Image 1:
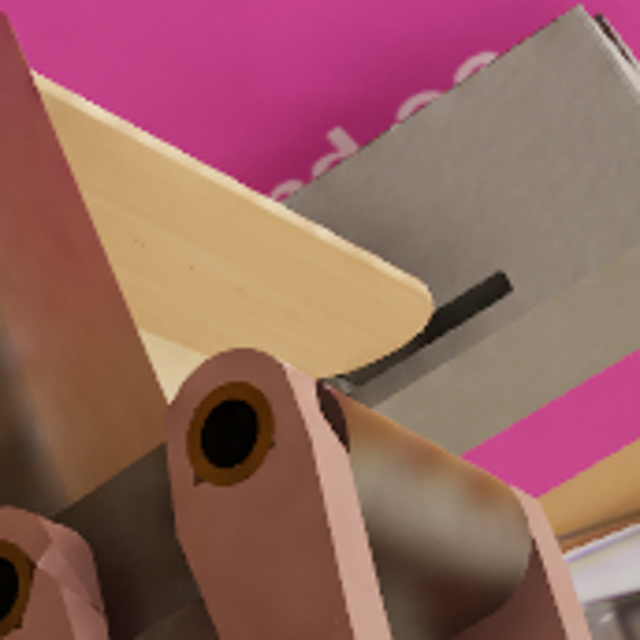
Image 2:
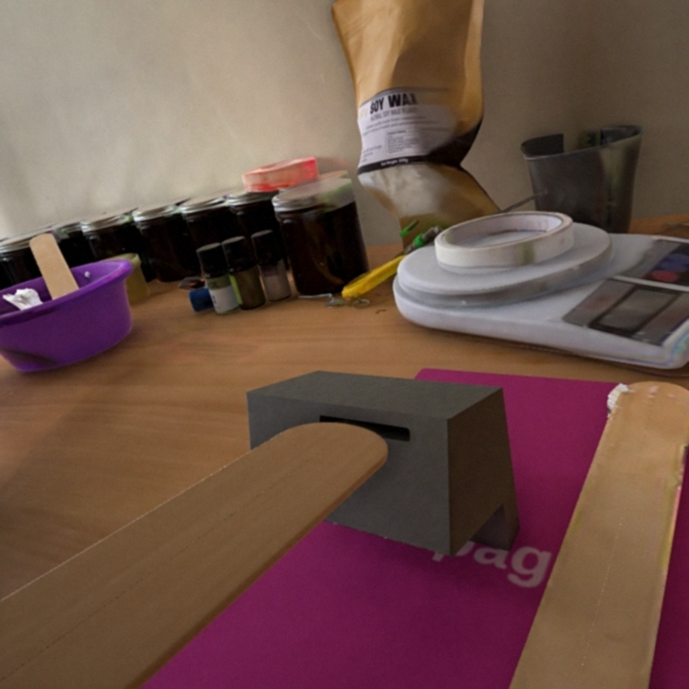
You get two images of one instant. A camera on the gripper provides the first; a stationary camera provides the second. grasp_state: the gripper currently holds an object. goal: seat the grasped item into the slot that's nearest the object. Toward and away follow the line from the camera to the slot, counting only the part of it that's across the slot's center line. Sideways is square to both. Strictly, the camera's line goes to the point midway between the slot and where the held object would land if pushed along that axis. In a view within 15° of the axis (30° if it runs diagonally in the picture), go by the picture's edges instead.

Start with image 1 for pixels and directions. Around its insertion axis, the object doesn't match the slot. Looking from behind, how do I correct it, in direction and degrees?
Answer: Counter-clockwise by 7°
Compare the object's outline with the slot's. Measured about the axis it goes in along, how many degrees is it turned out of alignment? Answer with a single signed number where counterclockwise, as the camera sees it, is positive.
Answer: -7 degrees
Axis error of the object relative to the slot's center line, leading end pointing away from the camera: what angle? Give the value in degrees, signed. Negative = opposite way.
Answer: -6
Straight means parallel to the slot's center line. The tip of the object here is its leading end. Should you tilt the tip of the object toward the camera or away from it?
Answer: away
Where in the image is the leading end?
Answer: [382, 352]
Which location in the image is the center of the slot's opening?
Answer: [423, 333]
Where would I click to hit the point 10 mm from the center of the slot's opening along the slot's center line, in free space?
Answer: [395, 316]
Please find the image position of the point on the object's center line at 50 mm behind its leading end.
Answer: [172, 251]
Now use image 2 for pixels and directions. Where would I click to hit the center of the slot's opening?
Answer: [362, 427]
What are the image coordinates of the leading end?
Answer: [356, 428]
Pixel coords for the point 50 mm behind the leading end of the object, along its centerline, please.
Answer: [211, 531]
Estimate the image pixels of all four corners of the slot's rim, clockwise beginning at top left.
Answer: [319, 414], [409, 428], [410, 442], [319, 427]
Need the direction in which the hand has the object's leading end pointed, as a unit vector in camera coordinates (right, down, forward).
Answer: [0.50, -0.21, 0.84]
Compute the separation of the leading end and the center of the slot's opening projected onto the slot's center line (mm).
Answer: 8.6 mm
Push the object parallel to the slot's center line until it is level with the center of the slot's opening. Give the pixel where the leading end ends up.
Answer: [375, 419]
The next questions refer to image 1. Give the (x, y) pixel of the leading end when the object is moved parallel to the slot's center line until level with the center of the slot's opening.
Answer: [406, 365]
